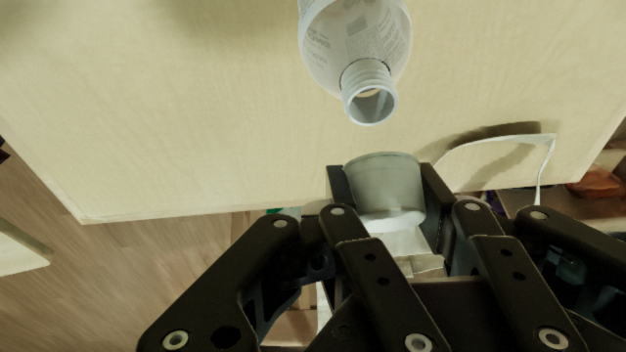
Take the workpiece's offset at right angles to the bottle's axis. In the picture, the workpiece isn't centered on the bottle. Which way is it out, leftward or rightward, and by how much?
Leftward, 3.0 mm
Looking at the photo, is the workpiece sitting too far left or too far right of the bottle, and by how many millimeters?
Too far left, 3.0 mm
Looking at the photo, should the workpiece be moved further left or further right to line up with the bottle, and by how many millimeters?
Further right, 3.0 mm
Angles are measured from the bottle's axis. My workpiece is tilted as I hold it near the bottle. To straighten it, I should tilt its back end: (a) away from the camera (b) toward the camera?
b
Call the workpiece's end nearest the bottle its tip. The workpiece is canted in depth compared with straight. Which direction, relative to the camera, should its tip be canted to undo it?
Away from the camera
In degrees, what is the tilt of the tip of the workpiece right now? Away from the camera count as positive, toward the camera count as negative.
-16°
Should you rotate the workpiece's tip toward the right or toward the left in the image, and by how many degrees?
Toward the left, 6°
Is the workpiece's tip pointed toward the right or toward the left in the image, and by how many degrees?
Toward the right, 6°
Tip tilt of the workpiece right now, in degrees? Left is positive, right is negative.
-6°
